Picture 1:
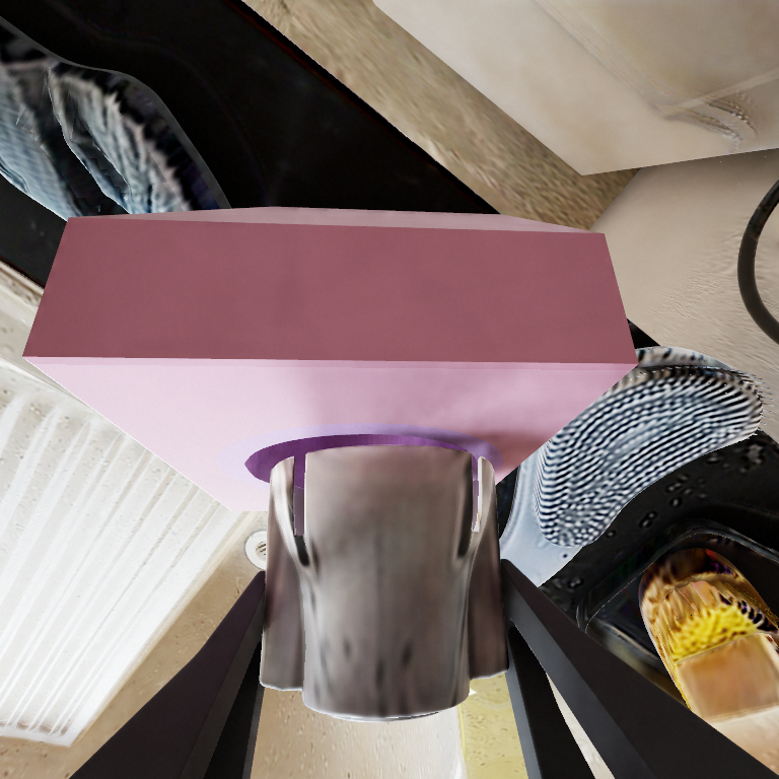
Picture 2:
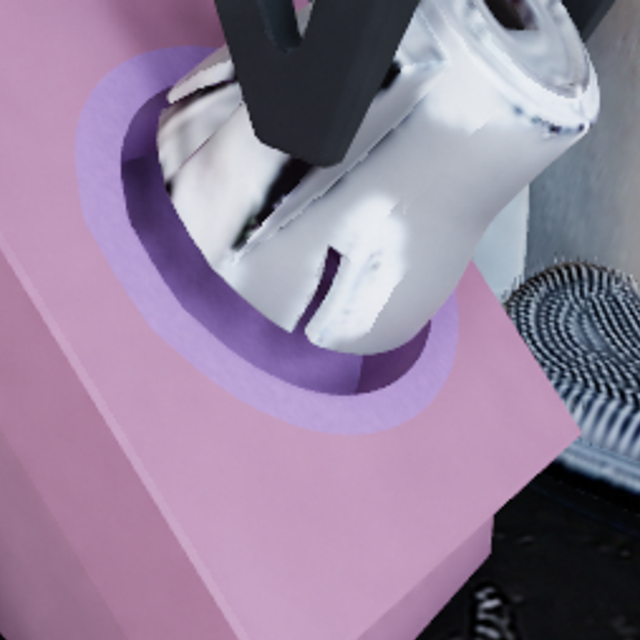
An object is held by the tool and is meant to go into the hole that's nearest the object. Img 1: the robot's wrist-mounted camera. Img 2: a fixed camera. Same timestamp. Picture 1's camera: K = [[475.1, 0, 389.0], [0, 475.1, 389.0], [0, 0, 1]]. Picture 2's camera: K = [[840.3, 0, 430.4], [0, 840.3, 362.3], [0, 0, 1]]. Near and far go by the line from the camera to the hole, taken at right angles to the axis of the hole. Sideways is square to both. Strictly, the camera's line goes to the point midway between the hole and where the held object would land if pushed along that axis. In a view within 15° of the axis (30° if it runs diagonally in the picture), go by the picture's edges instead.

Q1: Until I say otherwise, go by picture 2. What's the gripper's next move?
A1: Shift the object 6.5 mm closer to the camera. Then push it straight in.
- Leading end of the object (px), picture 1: [383, 473]
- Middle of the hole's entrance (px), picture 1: [363, 471]
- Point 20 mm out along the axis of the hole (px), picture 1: [363, 541]
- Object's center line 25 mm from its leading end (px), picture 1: [386, 564]
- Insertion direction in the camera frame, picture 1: [-0.02, -0.91, 0.41]
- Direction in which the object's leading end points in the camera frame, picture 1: [-0.04, -0.92, 0.39]
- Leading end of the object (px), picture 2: [312, 205]
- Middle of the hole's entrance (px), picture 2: [298, 229]
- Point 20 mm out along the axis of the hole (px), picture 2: [358, 169]
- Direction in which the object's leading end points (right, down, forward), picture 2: [-0.66, 0.42, 0.62]
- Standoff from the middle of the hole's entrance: 1.5 mm
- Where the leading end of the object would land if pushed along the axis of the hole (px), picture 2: [308, 209]
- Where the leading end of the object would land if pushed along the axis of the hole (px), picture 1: [383, 468]
